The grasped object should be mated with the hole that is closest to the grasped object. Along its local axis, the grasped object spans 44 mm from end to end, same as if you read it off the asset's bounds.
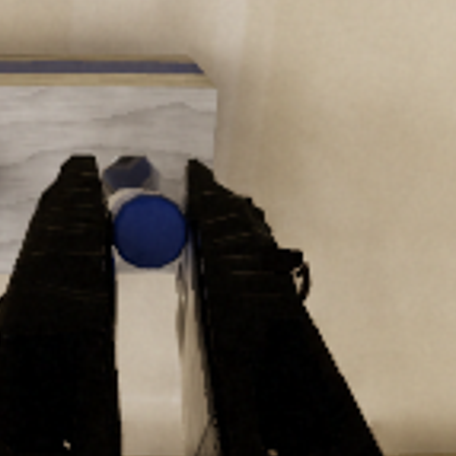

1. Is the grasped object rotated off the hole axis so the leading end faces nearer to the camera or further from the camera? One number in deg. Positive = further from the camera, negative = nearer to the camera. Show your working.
Leading end at (129, 215)
30 mm back along its center line: (142, 225)
If it were straight, that would be at (151, 298)
The difference has a component of 67.8 px nearer to the camera
At about 7.02 px/mm, that's 67.8 / 7.02 = 9.7 mm
Its rear end leans asin(9.7 / 30) = 19° that way, so its leading end points further from the camera
Final answer: +19
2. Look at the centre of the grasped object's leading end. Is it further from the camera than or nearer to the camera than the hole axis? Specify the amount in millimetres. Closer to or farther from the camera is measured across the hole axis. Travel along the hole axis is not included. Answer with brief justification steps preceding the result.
Leading end at (129, 215), hole at (131, 183)
Gap along the axis ≈ 17.1 mm
Pushed straight in, it lands at (120, 181)
Its miss has a component of 5.2 px nearer to the camera
Scale that way ≈ 5.22 px/mm
Offset = 5.2 / 5.22 = 1.0 mm
Final answer: 1.0 mm nearer
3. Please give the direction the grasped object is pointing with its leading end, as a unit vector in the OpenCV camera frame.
[0.00, -0.09, 1.00]
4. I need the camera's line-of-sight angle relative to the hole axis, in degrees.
20
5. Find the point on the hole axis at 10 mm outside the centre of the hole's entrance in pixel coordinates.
(136, 202)
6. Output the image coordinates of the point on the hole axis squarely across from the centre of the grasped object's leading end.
(141, 218)
